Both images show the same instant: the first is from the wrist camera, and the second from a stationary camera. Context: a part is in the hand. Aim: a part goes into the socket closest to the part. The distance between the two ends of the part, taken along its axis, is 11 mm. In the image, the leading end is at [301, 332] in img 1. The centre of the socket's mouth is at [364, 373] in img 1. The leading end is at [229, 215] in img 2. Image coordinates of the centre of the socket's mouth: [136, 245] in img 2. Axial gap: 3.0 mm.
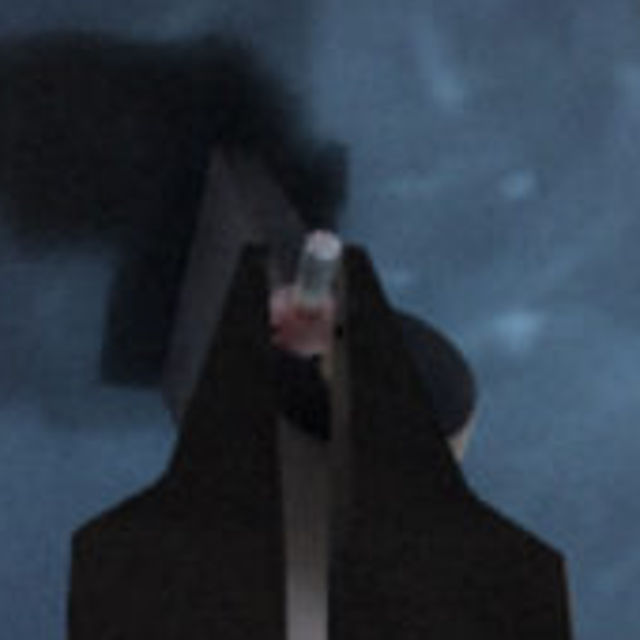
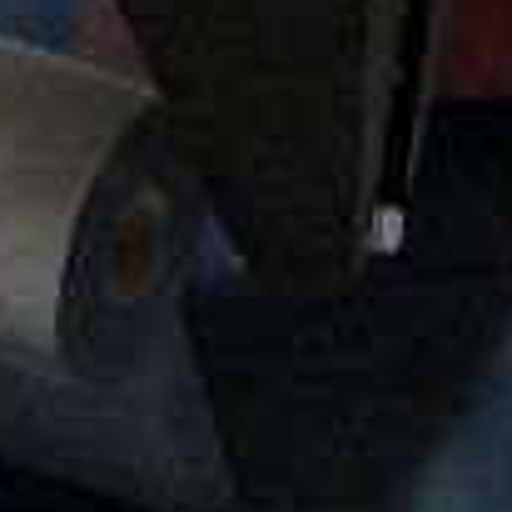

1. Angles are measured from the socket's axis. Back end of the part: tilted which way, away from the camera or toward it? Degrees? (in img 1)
Toward the camera, 13.9°
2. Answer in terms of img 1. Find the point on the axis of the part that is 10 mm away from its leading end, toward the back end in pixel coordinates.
[321, 250]
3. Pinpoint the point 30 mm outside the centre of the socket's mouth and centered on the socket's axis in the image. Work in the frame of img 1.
[454, 43]
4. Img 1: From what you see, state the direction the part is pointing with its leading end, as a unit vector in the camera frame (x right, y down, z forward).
[-0.10, 0.62, 0.78]
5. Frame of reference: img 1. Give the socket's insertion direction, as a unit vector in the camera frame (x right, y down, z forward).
[-0.15, 0.78, 0.60]
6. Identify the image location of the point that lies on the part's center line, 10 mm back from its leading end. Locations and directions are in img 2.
[382, 228]
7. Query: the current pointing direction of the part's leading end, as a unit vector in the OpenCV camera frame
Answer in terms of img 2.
[-0.90, -0.08, 0.42]
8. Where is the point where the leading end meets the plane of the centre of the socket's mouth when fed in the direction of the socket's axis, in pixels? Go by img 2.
[184, 199]
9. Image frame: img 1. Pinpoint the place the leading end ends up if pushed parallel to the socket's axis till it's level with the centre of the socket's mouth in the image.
[294, 362]
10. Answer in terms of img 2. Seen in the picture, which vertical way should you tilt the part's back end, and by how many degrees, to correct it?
Down, 11.9°
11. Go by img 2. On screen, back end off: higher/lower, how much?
Higher, 11.9°
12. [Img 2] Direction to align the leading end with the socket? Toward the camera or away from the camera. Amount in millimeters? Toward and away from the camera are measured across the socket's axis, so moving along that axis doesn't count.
Toward, 4.1 mm
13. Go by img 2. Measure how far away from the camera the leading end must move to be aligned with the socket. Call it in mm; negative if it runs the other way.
-4.1
